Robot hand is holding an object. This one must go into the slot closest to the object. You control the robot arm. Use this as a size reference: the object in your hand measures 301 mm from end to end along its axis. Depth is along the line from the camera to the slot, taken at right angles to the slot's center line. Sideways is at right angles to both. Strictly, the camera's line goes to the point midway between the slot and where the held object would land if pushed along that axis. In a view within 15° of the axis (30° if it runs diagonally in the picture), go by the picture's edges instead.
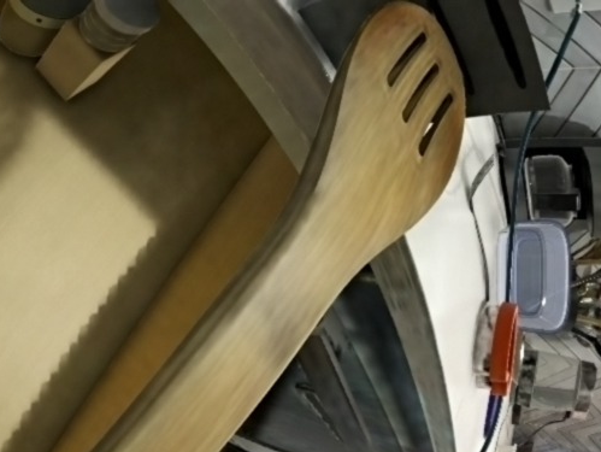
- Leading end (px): [450, 48]
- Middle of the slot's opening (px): [449, 43]
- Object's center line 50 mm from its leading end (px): [413, 106]
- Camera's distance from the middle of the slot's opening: 17.7 cm
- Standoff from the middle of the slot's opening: 1.5 mm
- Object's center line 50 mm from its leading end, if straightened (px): [446, 99]
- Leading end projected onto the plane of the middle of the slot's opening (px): [450, 46]
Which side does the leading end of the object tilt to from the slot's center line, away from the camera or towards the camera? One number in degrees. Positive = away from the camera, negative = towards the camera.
-7
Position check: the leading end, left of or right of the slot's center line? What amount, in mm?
Right, 0.6 mm
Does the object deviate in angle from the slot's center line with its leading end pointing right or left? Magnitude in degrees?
Right, 12°
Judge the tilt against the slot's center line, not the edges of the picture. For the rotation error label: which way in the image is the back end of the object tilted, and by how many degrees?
Left, 12°
